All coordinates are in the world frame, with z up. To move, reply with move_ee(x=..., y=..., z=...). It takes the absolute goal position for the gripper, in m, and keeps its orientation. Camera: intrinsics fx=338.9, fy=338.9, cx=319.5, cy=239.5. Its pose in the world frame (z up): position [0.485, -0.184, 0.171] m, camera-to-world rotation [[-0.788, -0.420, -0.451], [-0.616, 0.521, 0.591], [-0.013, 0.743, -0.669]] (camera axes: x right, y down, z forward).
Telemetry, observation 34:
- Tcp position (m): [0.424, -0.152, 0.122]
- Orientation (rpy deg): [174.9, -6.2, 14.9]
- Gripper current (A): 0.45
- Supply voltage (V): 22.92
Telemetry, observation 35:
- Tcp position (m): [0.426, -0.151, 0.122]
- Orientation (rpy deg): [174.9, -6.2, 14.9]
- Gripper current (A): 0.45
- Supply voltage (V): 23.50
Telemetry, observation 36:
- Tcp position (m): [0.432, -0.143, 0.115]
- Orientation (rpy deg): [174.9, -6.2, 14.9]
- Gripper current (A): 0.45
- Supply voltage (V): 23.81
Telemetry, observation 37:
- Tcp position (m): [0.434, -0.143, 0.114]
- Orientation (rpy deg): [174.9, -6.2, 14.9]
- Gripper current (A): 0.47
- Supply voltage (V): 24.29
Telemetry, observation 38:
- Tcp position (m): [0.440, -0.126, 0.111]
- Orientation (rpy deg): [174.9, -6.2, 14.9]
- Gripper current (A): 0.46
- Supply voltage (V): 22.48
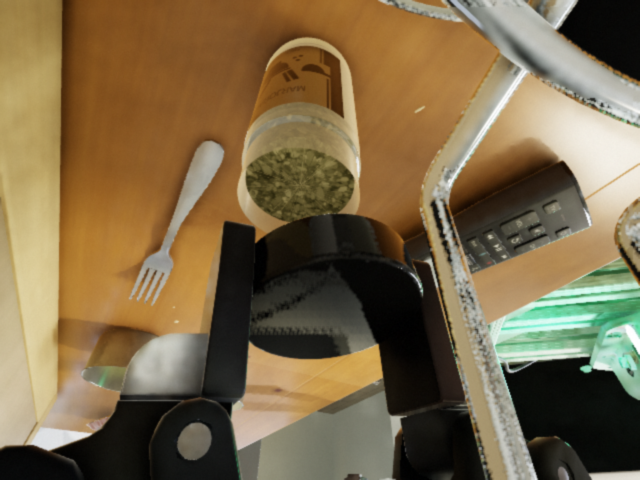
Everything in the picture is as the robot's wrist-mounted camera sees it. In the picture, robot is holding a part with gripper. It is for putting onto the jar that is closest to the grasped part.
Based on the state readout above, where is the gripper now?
[0.440, -0.126, 0.111]
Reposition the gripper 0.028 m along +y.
move_ee(x=0.440, y=-0.098, z=0.111)
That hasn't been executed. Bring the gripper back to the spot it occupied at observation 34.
move_ee(x=0.424, y=-0.152, z=0.122)
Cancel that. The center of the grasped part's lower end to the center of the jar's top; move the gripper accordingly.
move_ee(x=0.447, y=-0.121, z=0.074)
